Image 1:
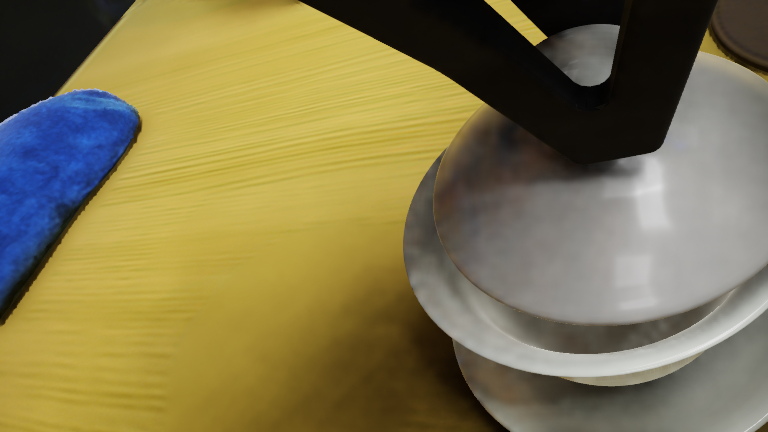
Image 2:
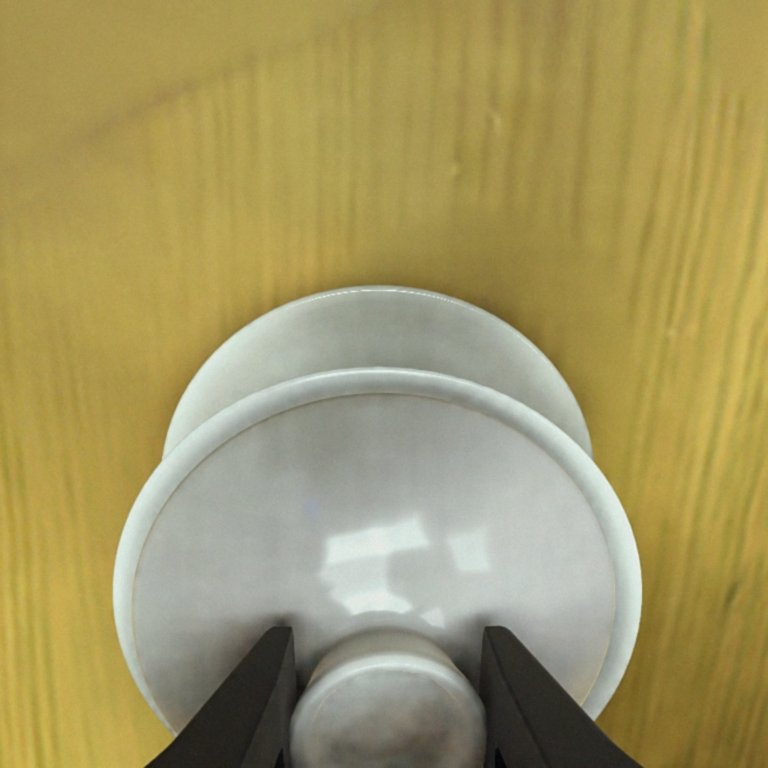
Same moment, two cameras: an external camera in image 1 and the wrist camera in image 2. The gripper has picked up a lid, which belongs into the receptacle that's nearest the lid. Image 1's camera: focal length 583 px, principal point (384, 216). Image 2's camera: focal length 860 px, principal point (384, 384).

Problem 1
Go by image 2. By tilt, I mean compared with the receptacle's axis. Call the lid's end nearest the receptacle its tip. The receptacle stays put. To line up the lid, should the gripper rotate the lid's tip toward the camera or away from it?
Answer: Rotate the tip 2° toward the camera.
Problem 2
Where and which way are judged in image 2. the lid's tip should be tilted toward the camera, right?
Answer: yes
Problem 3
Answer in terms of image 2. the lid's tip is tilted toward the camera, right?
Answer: no
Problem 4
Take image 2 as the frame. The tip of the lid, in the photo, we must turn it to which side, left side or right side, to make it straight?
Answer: right
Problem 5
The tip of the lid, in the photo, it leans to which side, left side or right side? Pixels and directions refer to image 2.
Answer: left
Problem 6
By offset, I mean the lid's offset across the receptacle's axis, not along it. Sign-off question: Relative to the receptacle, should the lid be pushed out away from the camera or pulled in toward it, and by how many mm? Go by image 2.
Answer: Out away from the camera, 5.4 mm
